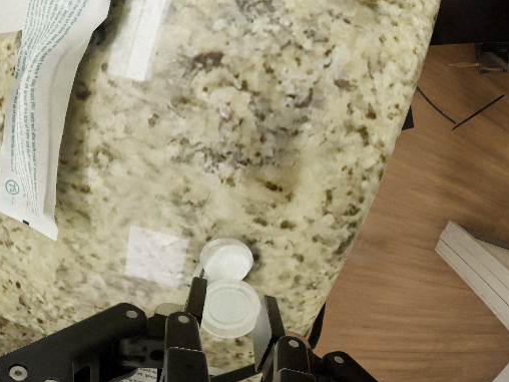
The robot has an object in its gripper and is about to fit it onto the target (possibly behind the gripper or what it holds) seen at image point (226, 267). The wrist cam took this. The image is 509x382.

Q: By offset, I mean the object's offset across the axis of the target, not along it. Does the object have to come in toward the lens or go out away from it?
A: in

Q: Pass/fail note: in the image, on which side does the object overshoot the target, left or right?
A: Right

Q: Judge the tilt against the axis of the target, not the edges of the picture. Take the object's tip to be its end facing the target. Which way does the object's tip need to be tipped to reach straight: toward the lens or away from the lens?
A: Toward the lens, by 10°.

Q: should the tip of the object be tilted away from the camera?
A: no
